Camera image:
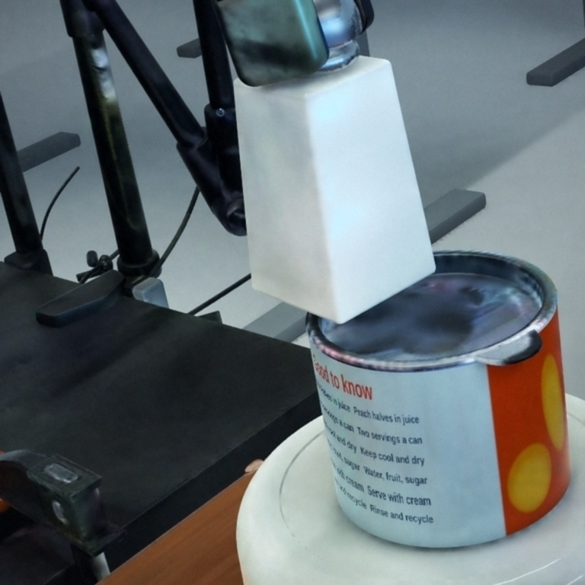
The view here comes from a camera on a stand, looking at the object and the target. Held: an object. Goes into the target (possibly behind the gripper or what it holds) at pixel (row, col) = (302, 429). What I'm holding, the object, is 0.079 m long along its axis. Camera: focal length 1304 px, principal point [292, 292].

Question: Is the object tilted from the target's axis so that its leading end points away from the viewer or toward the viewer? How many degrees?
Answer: away, 1 degree
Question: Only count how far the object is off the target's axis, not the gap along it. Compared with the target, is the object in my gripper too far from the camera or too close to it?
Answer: It's too far from the camera.
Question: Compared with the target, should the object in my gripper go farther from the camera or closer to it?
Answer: It should go closer to the camera.
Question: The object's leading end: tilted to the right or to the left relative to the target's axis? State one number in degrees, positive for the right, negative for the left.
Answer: -1
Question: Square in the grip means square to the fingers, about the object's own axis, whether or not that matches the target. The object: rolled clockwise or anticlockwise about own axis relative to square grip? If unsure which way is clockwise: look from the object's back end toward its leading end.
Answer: clockwise
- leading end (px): [343, 281]
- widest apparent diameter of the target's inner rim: 226 px
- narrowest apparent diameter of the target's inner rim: 101 px
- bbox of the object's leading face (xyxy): [250, 241, 439, 327]
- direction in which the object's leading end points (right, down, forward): [0.14, 0.88, 0.44]
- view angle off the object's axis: 64 degrees
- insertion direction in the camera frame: [0.16, 0.89, 0.43]
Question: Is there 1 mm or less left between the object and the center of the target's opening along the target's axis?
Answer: no
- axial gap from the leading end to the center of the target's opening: 5.9 mm
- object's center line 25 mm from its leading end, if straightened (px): [329, 193]
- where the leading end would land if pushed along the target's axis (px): [347, 301]
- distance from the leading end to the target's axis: 22.3 mm
